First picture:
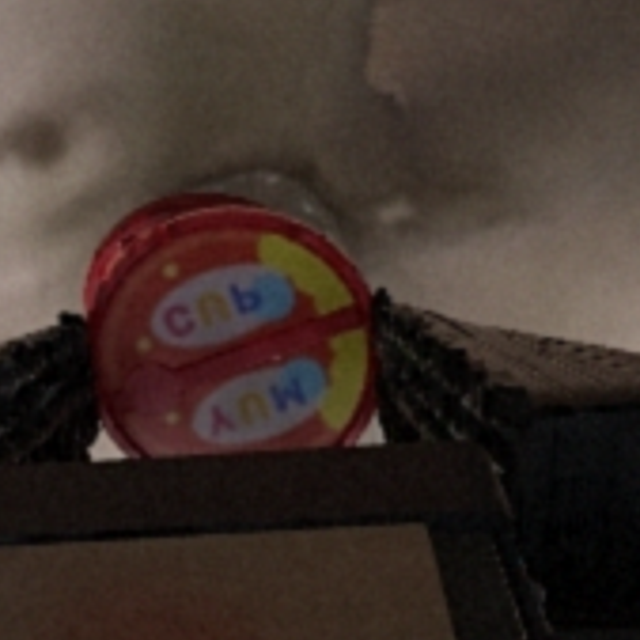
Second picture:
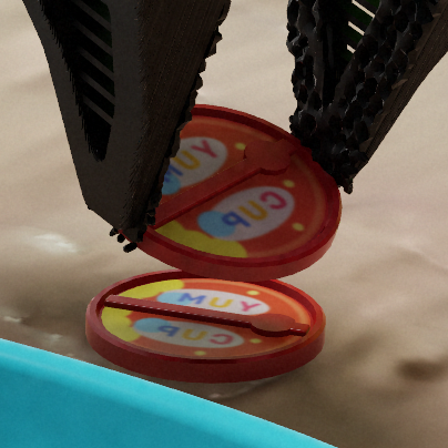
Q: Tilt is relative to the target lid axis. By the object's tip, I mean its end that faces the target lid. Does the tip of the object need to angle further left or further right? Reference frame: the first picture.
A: Further left
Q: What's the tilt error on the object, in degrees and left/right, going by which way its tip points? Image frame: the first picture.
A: 2° right
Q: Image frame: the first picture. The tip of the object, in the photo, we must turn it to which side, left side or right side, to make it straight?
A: left
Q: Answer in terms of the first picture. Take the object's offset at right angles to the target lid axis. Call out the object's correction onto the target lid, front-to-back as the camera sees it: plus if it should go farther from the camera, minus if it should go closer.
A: +14.7 mm
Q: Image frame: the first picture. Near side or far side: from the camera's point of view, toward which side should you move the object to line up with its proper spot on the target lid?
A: Far side
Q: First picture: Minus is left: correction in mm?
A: -6.0 mm
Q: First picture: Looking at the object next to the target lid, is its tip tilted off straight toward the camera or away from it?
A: Its tip is tilted off away from the camera.
